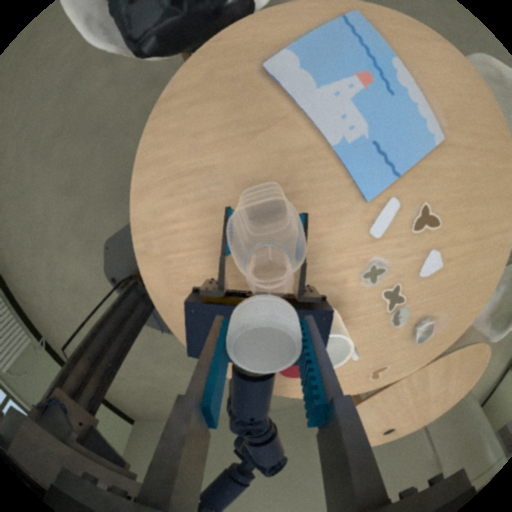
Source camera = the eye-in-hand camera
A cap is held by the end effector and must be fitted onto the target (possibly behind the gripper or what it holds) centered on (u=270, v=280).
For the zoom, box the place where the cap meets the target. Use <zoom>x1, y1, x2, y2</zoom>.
<zoom>190, 210, 370, 390</zoom>
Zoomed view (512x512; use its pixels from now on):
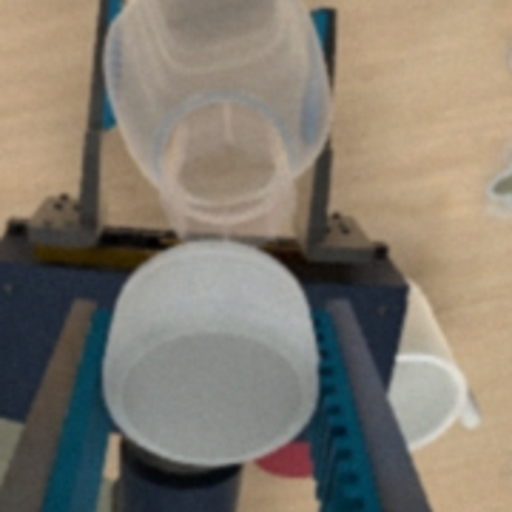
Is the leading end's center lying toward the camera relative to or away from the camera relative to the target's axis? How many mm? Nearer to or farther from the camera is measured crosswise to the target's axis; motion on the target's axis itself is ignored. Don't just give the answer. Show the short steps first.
Leading end at [211, 315], target at [228, 200]
Gap along the axis ≈ 25.9 mm
Pushed straight on, it lands at [211, 232]
Its miss has a component of 31.3 px away from the camera
Scale that way ≈ 4.14 px/mm
Offset = 31.3 / 4.14 = 7.6 mm
Answer: away, 7.6 mm
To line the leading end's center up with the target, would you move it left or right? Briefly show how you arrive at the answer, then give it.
Leading end at [211, 315], target at [228, 200]
Gap along the axis ≈ 25.9 mm
Pushed straight on, it lands at [211, 232]
Its miss has a component of 17.9 px left
Scale that way ≈ 4.92 px/mm
Offset = 17.9 / 4.92 = 3.6 mm
Answer: right
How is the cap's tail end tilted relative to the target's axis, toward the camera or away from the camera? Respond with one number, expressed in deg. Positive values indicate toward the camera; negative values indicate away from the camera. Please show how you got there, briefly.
If it were straight, the cap would be seen about 41° from end-on
It's seen about 36° from end-on
Its tail end leans 41 - 36 = 5° toward the camera, so its leading end points away from the camera
Answer: +5
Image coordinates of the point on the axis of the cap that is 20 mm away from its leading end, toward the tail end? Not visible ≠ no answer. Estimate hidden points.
[211, 393]
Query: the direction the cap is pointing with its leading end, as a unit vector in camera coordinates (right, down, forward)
[0.03, -0.33, 0.94]
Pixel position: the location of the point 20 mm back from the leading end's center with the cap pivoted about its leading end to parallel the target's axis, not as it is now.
[212, 402]
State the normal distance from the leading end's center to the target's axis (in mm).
8.4 mm
